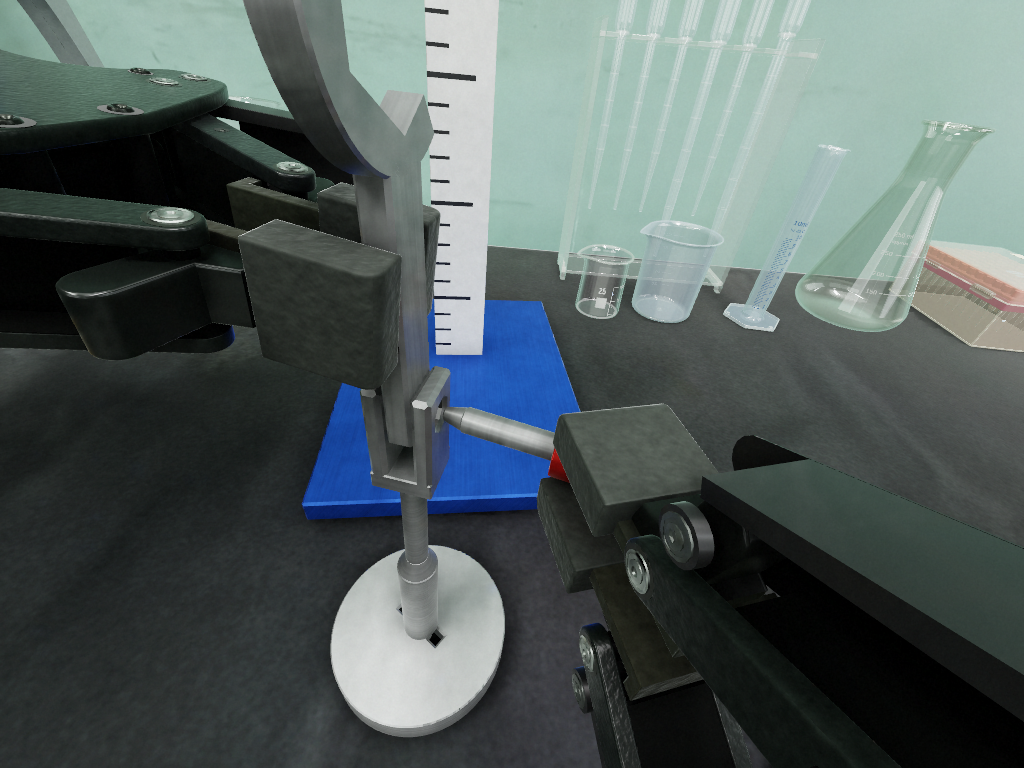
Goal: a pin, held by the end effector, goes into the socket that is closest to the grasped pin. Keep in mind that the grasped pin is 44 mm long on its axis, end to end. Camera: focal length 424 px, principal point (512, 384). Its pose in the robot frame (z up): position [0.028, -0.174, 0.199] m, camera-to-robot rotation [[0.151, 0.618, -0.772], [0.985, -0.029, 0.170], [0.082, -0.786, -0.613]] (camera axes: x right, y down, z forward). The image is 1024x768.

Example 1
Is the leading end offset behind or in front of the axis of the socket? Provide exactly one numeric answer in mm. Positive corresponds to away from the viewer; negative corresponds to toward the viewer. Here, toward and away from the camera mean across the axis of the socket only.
0.1
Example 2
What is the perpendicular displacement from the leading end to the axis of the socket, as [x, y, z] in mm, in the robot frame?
[0.3, -0.1, -0.1]
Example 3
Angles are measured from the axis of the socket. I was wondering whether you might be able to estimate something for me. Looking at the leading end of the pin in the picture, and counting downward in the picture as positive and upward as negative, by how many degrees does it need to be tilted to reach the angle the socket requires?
+3.9°
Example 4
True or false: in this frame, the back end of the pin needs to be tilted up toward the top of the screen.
True
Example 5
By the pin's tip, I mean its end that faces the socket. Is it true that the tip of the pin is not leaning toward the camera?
Yes
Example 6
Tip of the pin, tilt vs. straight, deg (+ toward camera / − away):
-5.0°
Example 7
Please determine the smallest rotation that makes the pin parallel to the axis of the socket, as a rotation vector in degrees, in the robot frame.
[-1, 0, 6]
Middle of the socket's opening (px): (440, 413)
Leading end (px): (444, 413)
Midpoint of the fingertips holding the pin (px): (591, 448)
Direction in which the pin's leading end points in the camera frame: [-0.94, -0.27, 0.19]
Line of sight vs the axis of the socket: 75.8°
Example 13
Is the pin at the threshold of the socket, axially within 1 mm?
Yes
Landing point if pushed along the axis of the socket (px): (441, 412)
